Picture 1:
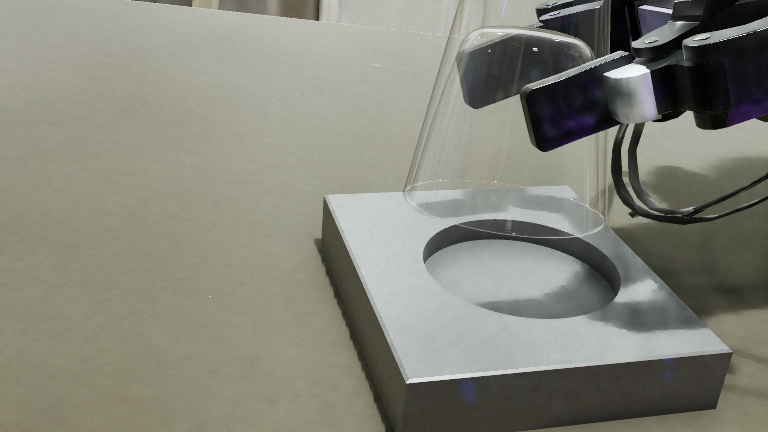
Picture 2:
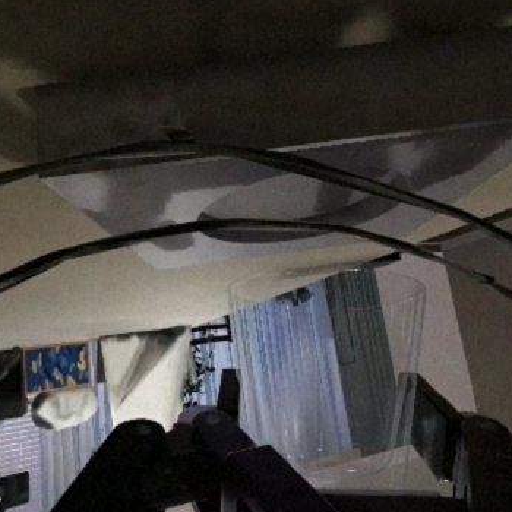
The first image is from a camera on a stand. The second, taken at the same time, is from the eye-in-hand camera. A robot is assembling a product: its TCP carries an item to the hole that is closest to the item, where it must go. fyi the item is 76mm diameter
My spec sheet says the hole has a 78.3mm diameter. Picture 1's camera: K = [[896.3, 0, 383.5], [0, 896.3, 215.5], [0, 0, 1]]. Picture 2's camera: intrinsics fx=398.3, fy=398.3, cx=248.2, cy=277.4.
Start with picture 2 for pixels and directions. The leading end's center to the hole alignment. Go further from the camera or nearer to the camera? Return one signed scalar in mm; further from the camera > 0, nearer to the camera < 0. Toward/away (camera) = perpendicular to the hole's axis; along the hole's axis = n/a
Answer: -15
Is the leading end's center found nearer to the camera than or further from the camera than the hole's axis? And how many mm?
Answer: Further, 15 mm
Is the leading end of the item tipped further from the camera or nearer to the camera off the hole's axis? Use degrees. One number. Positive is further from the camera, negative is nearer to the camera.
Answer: 6
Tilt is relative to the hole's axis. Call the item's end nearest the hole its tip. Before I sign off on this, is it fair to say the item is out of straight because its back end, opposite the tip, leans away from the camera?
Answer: No
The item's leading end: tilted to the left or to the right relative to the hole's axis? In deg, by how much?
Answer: Right, 9°
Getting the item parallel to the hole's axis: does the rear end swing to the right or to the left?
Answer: Right
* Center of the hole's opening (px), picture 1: (520, 264)
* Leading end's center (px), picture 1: (503, 206)
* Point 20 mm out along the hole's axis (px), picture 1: (528, 219)
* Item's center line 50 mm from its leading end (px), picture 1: (524, 72)
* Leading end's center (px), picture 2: (321, 292)
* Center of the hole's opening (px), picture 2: (301, 213)
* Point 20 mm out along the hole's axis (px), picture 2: (309, 265)
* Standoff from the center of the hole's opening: 29 mm
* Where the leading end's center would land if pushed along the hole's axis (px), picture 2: (310, 223)
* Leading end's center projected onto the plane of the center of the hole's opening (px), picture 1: (493, 273)
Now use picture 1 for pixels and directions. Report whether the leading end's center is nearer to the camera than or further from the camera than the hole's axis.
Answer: Nearer
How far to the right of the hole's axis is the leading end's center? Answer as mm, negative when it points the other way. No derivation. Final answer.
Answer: -10
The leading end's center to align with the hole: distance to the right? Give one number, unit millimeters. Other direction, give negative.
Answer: 10
